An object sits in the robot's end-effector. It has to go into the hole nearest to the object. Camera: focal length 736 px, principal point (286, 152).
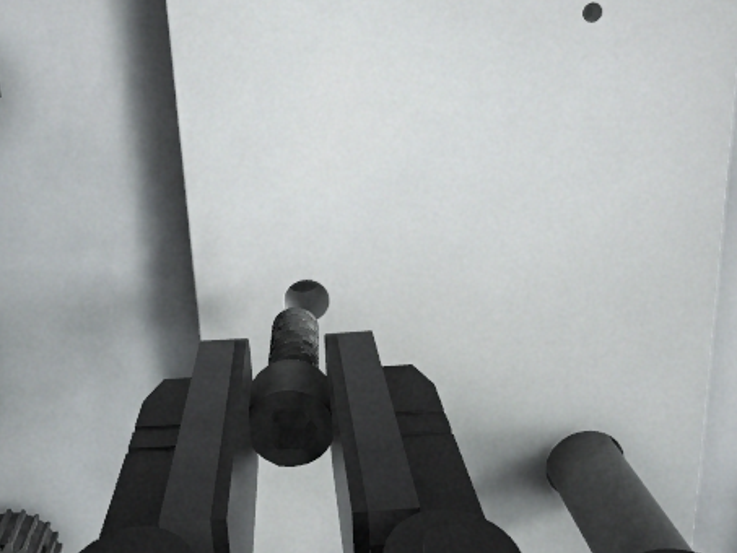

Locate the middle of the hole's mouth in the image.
(306, 301)

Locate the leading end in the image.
(295, 327)

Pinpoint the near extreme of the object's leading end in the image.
(292, 306)

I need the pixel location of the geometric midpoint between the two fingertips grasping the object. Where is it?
(290, 422)

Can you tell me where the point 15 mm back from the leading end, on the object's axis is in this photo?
(292, 376)

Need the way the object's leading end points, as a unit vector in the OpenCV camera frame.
[0.04, -0.27, 0.96]

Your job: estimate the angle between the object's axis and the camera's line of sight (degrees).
29

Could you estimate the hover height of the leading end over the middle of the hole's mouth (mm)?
19

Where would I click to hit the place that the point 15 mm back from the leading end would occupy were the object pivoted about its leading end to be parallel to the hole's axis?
(299, 374)

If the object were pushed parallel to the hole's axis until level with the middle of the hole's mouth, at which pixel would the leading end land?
(291, 282)

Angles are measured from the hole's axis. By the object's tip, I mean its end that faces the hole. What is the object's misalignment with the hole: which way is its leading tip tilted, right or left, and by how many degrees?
Right, 4 degrees

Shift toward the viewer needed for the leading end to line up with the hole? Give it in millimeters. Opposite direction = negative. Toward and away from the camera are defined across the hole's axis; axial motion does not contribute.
-4

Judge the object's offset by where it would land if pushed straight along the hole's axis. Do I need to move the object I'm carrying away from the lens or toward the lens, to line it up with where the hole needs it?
I need to move it away from the lens.

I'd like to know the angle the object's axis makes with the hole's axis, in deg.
4
